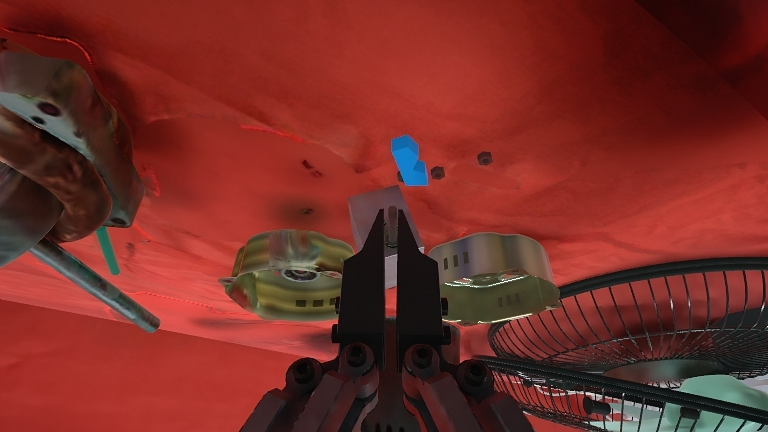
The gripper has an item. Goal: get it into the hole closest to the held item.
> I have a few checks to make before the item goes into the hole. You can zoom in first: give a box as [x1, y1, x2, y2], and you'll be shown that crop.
[330, 180, 430, 280]
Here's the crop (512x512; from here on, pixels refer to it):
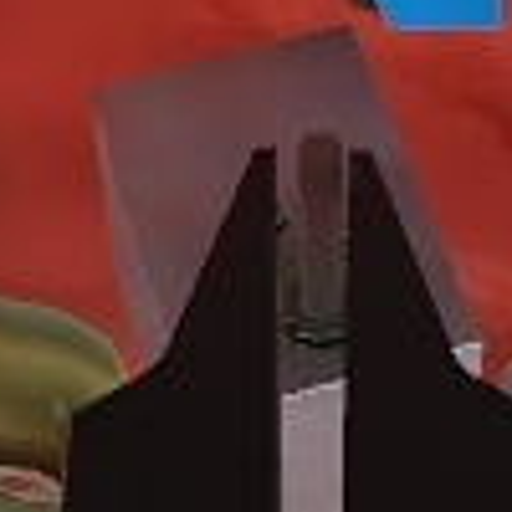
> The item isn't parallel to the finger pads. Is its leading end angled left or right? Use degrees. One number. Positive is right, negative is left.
-1
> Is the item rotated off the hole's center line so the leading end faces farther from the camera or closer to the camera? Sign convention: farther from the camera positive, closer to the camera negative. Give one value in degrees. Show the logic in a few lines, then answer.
Leading end at (320, 315)
20 mm back along its center line: (320, 206)
If it were straight, that would be at (322, 188)
The difference has a component of 17.3 px closer to the camera
At about 10.97 px/mm, that's 17.3 / 10.97 = 1.6 mm
Its tail end leans asin(1.6 / 20) = 5° that way, so its leading end points farther from the camera
Answer: 5
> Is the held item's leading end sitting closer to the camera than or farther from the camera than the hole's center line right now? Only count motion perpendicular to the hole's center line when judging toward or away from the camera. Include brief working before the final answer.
Leading end at (320, 315), hole at (322, 302)
Gap along the axis ≈ 1.7 mm
Pushed straight in, it lands at (320, 324)
Its miss has a component of 22.0 px closer to the camera
Scale that way ≈ 10.17 px/mm
Offset = 22.0 / 10.17 = 2.2 mm
Answer: closer
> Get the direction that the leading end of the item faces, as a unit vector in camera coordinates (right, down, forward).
[0.02, 0.47, 0.88]
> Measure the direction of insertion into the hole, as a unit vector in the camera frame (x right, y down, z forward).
[0.01, 0.54, 0.84]
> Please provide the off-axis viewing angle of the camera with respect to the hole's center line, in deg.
30°
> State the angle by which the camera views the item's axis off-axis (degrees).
25°
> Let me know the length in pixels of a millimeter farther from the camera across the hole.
10.1
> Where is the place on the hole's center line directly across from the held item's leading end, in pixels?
(323, 292)
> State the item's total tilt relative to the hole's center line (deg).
5°
